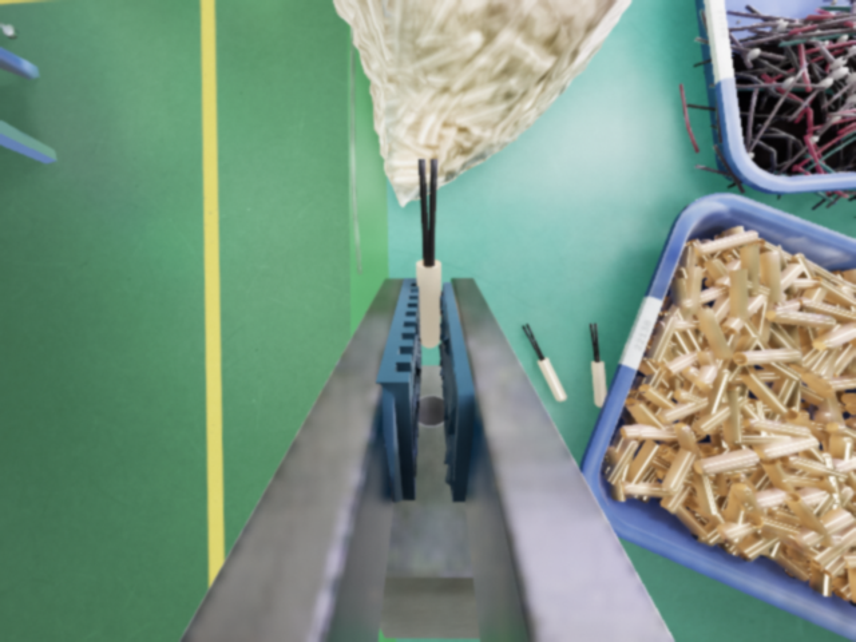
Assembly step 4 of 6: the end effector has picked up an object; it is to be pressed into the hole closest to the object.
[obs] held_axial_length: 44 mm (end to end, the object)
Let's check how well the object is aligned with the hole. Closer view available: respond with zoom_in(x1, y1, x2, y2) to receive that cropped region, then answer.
zoom_in(310, 230, 550, 470)
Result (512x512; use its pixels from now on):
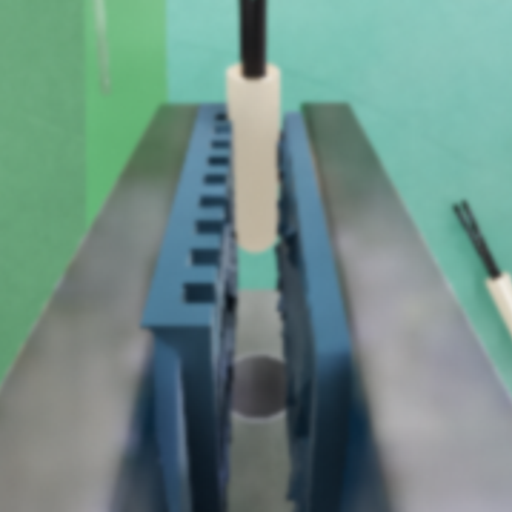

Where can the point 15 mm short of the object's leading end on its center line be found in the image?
x=254, y=138

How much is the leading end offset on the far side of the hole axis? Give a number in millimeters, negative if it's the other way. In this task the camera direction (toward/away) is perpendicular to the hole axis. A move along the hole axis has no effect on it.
+3

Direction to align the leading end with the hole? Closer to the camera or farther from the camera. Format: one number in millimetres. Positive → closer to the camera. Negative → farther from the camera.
+3

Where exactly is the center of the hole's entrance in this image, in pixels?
x=258, y=385

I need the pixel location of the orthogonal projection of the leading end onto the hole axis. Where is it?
x=253, y=257

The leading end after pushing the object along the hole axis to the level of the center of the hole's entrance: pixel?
x=259, y=369

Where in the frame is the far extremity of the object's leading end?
x=254, y=230

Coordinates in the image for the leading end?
x=255, y=243

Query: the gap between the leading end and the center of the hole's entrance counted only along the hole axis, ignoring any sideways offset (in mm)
23

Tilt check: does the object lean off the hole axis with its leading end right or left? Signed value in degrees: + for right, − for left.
-1.2

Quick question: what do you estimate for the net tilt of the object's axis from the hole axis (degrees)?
1.6
